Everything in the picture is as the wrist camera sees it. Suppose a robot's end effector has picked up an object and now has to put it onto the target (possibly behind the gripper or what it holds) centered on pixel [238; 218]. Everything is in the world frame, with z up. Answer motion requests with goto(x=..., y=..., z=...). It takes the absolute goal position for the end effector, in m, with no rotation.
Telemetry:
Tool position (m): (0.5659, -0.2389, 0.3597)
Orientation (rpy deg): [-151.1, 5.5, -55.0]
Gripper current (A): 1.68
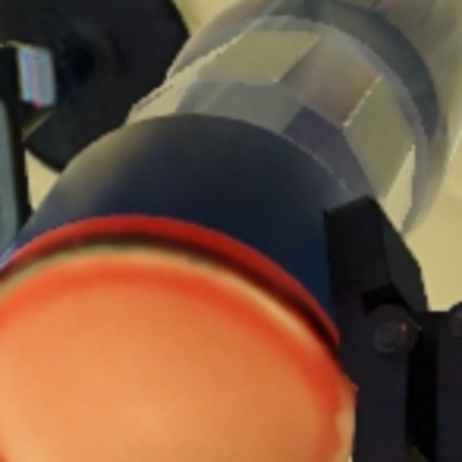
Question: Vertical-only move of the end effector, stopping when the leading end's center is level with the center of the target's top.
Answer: goto(x=0.5659, y=-0.2389, z=0.3484)
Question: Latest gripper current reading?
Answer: 1.68 A
